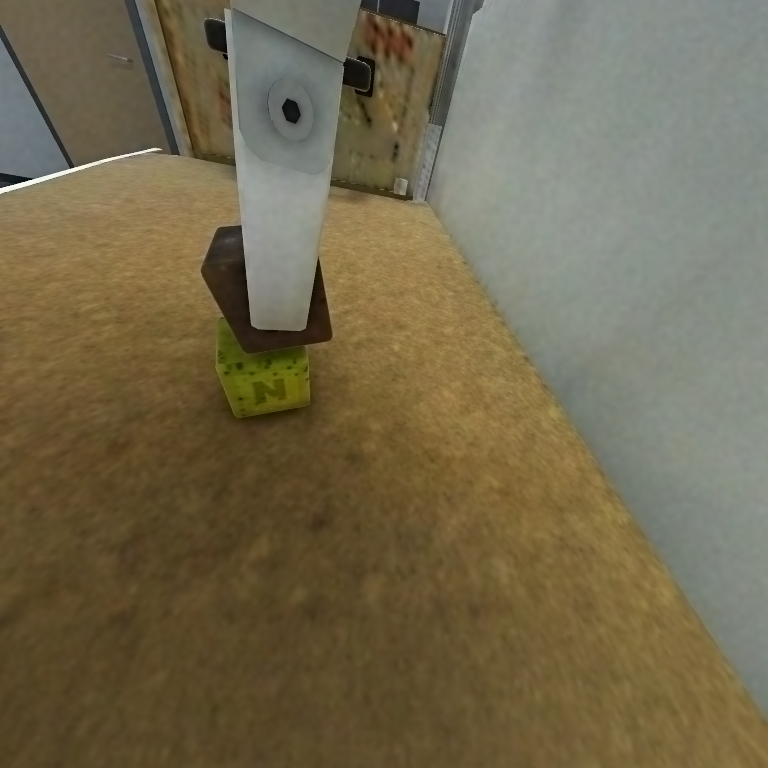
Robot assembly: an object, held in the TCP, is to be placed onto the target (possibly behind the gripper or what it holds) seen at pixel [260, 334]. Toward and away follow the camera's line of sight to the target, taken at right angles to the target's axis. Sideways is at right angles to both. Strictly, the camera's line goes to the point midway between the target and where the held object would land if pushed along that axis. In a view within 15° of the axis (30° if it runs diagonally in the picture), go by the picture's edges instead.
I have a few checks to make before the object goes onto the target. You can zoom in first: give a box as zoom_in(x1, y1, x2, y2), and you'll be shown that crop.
zoom_in(170, 220, 420, 470)
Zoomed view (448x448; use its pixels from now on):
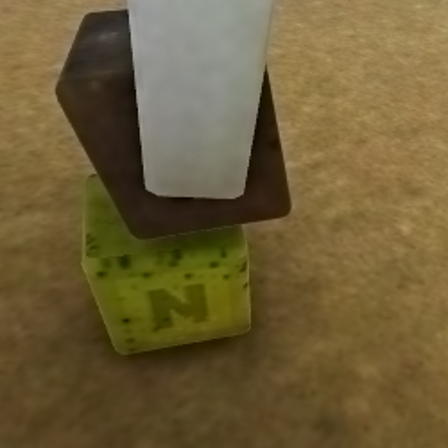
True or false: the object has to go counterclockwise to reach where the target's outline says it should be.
True.
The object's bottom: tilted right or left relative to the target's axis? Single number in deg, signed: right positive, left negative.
10.4
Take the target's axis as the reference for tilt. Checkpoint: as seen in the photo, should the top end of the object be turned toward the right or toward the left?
right
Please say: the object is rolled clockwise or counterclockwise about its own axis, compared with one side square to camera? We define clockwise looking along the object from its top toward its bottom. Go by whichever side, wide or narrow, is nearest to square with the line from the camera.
clockwise
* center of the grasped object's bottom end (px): (214, 187)
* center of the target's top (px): (162, 205)
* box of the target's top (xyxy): [81, 164, 245, 260]
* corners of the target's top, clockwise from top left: (84, 170), (223, 164), (245, 242), (81, 260)
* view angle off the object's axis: 55.5 degrees
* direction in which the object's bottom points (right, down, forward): [0.00, 0.65, 0.76]
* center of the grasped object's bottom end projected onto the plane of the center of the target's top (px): (216, 204)
